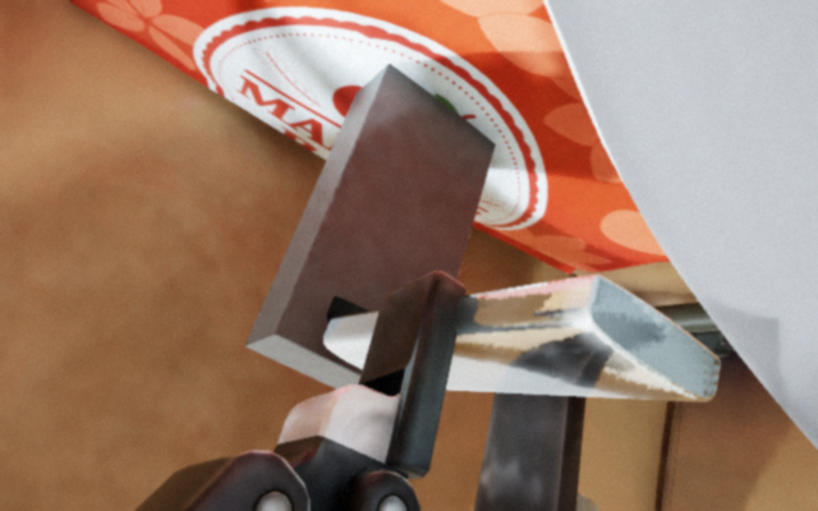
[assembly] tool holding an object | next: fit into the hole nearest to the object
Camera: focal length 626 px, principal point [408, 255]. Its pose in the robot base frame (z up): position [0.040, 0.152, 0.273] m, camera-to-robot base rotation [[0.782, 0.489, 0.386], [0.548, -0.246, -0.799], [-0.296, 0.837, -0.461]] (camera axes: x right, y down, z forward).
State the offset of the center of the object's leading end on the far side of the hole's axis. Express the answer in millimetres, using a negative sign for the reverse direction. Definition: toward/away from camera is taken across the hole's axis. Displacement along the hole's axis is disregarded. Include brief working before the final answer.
Leading end at [372, 355], hole at [372, 331]
Gap along the axis ≈ 14.5 mm
Pushed straight in, it lands at [347, 361]
Its miss has a component of 32.1 px nearer to the camera
Scale that way ≈ 2.93 px/mm
Offset = 32.1 / 2.93 = 11.0 mm
Final answer: -11.0
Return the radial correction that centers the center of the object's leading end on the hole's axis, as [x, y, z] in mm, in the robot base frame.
[4.6, 0.0, -11.8]
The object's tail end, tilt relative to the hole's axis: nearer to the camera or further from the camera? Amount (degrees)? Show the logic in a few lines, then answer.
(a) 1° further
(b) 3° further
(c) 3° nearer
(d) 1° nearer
If it were straight, the object would be seen about 31° from end-on
It's seen about 28° from end-on
Its tail end leans 31 - 28 = 3° nearer to the camera, so its leading end points further from the camera
Final answer: c
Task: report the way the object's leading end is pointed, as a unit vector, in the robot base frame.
[-0.01, -0.99, -0.10]
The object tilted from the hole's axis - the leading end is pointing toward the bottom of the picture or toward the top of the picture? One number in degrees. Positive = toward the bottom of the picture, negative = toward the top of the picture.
-5
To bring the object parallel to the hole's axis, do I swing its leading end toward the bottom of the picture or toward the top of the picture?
down
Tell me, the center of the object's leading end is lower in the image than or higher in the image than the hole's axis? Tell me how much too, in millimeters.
6.3 mm lower
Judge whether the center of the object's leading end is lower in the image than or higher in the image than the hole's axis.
lower
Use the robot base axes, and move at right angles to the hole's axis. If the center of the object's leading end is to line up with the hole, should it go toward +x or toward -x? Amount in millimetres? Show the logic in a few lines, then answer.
Move toward the bottom of the picture ≈ -6.3 mm, along [0.62, 0.00, 0.78]
Move further from the camera ≈ 10.9 mm, along [0.78, 0.00, -0.62]
x: -6.3 × 0.62 + 10.9 × 0.78 = 4.6 mm
Final answer: 4.6 mm +x
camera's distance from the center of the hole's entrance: 19.1 cm
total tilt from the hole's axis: 6°
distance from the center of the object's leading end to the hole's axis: 12.6 mm
